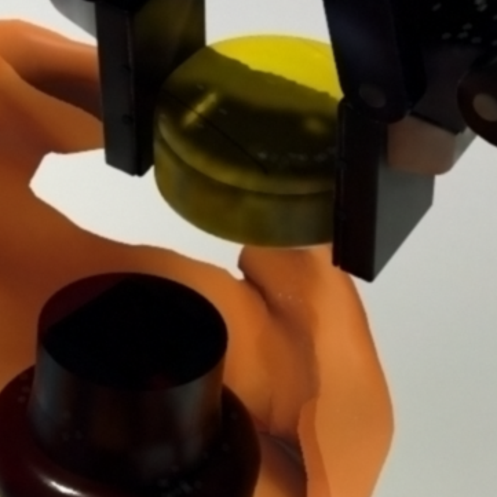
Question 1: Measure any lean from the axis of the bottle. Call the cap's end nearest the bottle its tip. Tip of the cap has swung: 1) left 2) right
2

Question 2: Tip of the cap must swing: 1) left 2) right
1

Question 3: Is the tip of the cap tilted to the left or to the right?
The tip is tilted to the right.

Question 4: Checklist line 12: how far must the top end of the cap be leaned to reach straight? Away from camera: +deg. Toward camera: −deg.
3°

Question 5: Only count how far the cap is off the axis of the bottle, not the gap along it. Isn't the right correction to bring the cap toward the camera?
Yes

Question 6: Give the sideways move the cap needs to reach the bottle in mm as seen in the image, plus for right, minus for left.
-20.4 mm
